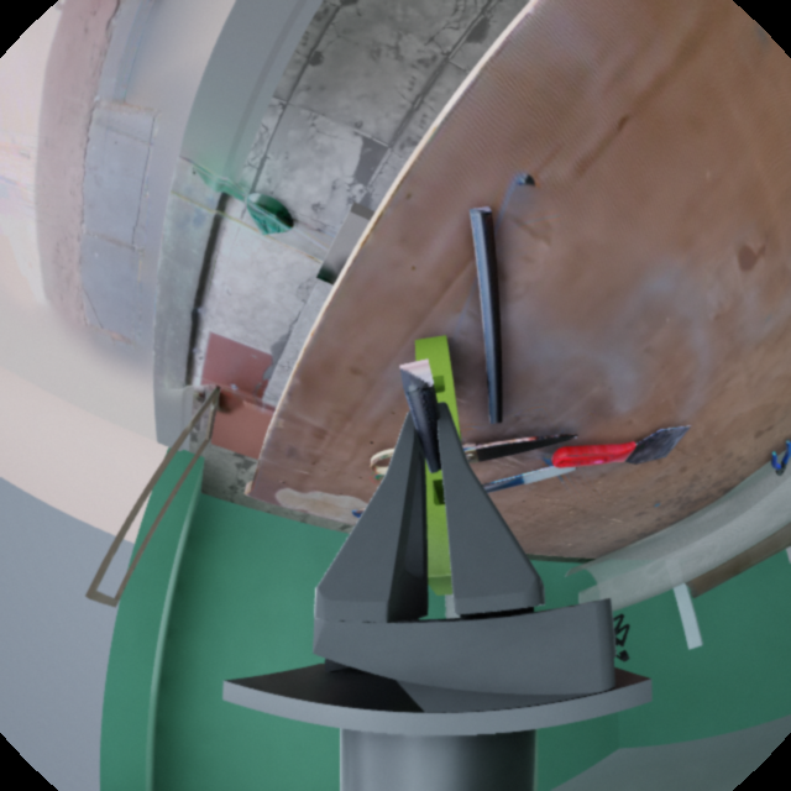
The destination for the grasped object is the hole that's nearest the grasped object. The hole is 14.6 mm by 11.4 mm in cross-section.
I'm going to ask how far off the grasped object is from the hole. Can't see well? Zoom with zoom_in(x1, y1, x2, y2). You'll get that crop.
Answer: zoom_in(340, 370, 510, 540)
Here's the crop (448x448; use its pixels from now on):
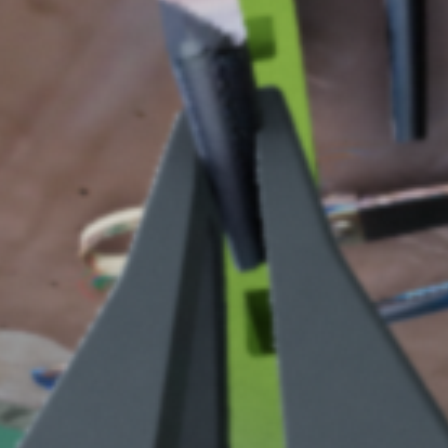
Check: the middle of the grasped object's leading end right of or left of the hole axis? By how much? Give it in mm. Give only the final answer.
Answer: 0.6 mm right
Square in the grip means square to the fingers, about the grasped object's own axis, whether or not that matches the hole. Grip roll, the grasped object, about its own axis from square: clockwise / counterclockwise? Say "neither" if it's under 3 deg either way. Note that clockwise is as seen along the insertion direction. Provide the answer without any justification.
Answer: counterclockwise
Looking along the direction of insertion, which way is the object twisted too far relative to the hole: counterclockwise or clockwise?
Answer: counterclockwise
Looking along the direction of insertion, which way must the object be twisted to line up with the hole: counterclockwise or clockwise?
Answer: clockwise
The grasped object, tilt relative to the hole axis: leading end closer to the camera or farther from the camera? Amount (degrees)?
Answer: 2.5 deg farther
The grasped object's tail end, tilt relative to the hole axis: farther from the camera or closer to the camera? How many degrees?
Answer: 2.5 deg closer
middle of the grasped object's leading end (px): [257, 237]
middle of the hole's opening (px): [274, 320]
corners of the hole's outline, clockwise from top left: [243, 291], [300, 284], [306, 351], [247, 357]
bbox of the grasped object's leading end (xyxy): [225, 202, 291, 274]
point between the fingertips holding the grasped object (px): [233, 116]
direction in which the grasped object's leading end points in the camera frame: [0.21, 0.62, 0.76]
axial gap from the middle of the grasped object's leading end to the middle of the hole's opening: 31.8 mm
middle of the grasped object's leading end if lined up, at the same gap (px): [254, 238]
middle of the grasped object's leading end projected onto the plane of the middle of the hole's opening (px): [277, 320]
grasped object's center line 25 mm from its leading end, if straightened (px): [236, 149]
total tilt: 2.5 deg
